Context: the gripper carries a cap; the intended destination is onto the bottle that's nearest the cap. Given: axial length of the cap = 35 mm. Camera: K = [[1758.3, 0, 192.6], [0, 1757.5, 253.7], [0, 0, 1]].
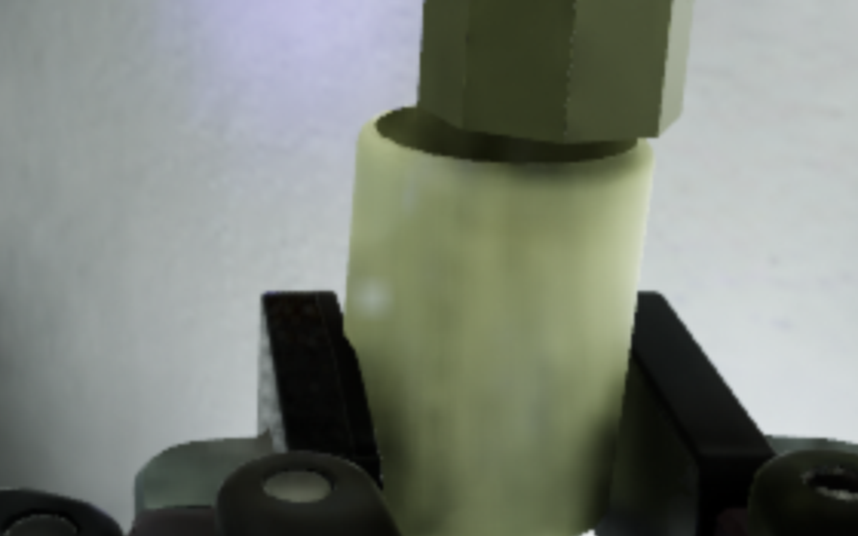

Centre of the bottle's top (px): x=547, y=110
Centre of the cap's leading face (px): x=505, y=129
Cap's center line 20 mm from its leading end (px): x=488, y=349
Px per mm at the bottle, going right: 12.7
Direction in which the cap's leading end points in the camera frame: [0.02, -0.95, -0.31]
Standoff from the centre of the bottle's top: 4 mm
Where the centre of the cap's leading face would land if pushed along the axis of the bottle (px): x=508, y=88

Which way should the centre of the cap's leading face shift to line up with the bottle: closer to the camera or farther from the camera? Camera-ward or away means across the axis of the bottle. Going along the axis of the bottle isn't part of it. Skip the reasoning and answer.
Closer

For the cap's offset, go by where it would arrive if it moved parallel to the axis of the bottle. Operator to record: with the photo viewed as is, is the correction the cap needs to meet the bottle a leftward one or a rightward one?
Rightward

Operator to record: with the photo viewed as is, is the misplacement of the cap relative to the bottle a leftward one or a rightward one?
Leftward
